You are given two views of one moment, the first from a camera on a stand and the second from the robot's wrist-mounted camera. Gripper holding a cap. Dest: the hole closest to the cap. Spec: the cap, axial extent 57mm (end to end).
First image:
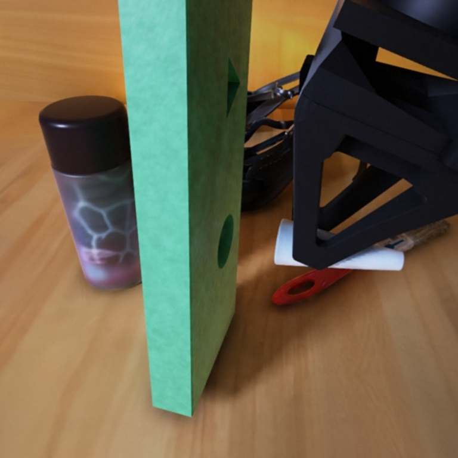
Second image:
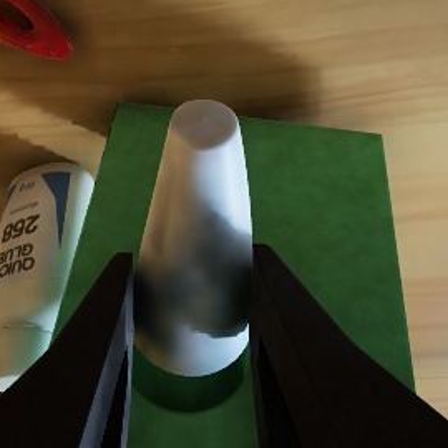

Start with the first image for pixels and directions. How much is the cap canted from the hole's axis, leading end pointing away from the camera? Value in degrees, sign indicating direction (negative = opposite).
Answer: 0
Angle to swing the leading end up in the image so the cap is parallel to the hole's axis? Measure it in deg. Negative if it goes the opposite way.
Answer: 0
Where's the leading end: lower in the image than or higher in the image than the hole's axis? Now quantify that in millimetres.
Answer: Higher, 4.5 mm
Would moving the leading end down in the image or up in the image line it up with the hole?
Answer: Down
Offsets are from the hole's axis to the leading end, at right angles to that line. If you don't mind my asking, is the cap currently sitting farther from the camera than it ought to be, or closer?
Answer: closer
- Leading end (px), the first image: [278, 241]
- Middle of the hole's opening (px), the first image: [226, 241]
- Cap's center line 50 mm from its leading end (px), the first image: [387, 258]
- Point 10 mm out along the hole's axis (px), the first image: [245, 244]
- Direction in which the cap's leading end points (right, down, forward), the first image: [-0.96, -0.15, 0.22]
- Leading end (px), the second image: [189, 316]
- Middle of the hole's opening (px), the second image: [184, 345]
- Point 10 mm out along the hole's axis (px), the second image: [186, 325]
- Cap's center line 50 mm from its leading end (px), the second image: [202, 152]
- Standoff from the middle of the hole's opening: 26.4 mm
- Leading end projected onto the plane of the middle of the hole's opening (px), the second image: [184, 371]
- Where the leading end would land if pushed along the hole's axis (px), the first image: [226, 232]
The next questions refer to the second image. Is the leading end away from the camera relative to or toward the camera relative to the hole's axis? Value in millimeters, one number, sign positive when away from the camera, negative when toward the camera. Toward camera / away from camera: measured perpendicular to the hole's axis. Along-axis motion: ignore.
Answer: -5.6
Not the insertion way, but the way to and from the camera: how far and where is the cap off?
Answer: 5.6 mm too close to the camera
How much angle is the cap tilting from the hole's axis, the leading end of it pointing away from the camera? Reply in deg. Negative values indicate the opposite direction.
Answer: 0
